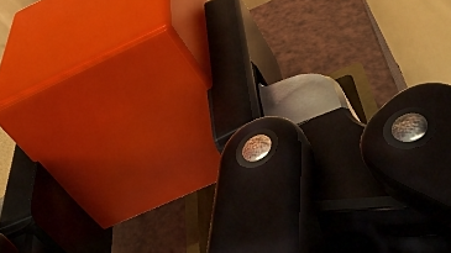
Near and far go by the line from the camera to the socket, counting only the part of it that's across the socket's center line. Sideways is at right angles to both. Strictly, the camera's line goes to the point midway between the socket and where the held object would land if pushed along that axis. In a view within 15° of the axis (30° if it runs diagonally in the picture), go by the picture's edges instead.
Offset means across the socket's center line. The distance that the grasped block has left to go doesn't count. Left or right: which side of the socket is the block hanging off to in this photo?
left
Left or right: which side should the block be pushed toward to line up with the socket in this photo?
right
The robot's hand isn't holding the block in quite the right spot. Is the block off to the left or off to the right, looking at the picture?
It's off to the left.
